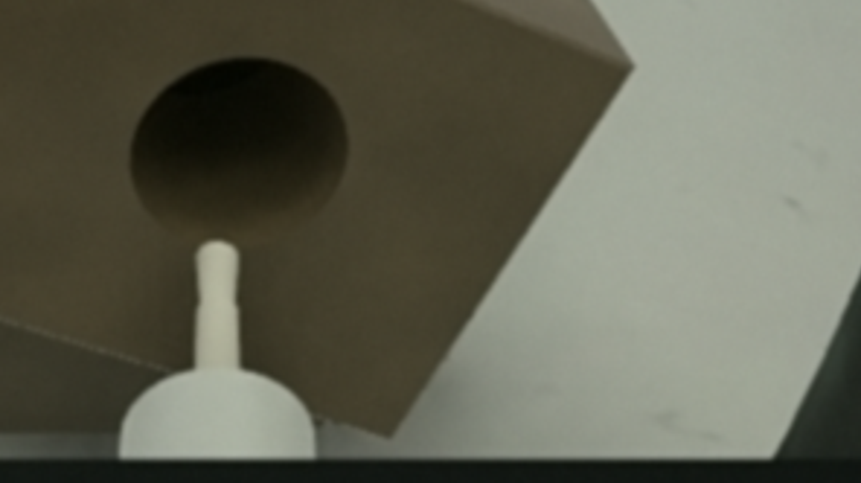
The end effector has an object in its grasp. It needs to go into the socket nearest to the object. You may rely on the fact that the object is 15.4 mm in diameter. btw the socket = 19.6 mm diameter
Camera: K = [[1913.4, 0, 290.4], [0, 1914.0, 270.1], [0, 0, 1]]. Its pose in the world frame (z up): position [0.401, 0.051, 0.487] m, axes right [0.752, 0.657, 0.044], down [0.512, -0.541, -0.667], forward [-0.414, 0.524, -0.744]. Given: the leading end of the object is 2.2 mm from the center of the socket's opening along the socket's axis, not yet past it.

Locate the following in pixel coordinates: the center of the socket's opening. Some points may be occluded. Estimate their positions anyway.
x=240, y=156
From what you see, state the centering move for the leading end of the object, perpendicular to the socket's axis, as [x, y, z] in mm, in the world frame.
[0.0, 3.2, 8.2]
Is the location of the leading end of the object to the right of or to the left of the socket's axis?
Left
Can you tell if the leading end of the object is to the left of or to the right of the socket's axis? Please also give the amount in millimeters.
Left, 4.2 mm
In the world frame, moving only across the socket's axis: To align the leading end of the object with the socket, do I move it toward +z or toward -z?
+z
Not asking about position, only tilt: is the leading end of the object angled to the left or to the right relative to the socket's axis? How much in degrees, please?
Right, 8.5°
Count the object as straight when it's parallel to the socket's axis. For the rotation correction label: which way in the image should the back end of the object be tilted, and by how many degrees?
Right, 8.5°
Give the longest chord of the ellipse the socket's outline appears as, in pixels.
221 px
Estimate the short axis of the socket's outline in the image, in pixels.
187 px
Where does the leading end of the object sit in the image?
x=217, y=251
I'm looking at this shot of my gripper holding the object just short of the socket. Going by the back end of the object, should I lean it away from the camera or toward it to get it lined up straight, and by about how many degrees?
Toward the camera, 2.3°
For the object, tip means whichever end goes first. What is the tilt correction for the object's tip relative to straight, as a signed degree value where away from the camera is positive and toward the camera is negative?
+2.3°
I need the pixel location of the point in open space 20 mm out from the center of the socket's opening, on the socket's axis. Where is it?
x=276, y=282
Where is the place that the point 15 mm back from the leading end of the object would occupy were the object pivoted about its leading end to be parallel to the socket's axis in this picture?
x=241, y=349
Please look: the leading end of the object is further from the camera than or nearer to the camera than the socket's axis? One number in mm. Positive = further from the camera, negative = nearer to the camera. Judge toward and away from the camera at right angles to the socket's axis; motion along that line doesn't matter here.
+7.7
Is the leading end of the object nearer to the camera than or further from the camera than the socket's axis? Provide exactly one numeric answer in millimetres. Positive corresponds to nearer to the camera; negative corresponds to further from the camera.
-7.7
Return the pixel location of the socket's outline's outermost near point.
x=215, y=61
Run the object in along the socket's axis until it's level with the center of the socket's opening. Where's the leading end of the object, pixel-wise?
x=213, y=237
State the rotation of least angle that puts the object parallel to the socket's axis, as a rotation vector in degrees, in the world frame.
[-4, -2, 8]
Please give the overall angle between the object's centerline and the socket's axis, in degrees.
8.8°
